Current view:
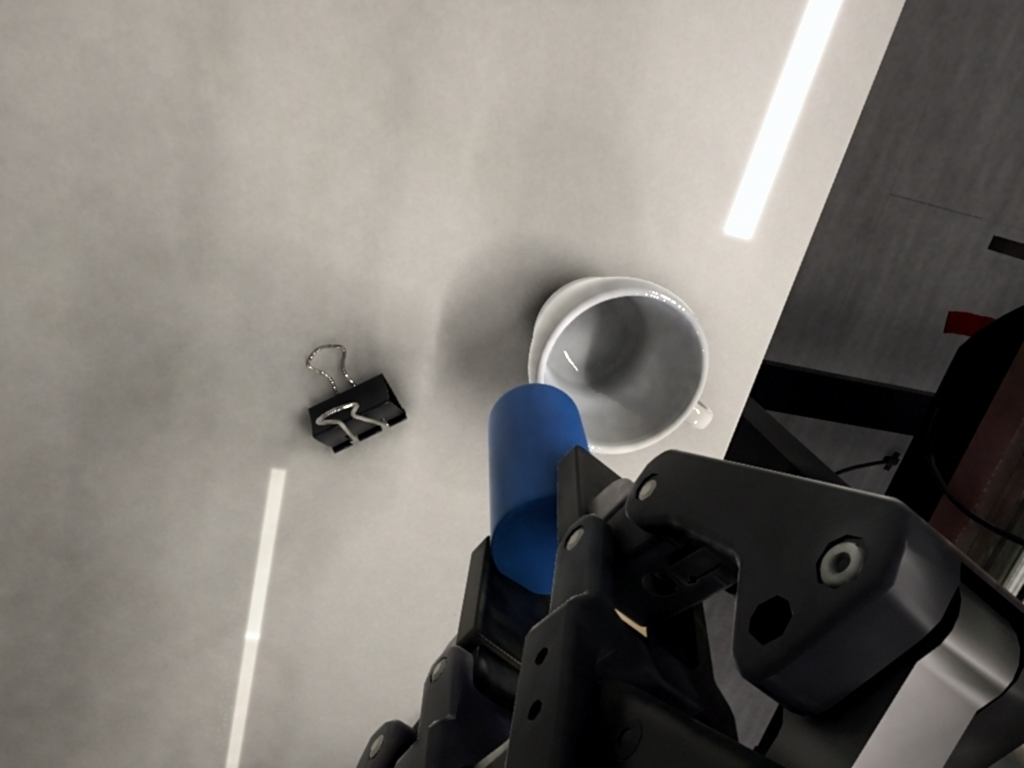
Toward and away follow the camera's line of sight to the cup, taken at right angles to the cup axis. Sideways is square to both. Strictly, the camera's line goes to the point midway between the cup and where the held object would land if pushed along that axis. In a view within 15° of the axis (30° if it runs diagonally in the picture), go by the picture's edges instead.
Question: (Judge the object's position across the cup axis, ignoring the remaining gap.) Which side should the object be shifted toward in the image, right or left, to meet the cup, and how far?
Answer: Right, 33 mm

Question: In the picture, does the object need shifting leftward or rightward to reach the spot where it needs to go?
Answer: It needs shifting rightward.

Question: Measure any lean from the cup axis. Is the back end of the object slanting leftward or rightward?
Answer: It slants leftward.

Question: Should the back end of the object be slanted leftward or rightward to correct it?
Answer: It should be slanted rightward.

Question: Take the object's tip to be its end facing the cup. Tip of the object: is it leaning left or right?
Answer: Right.
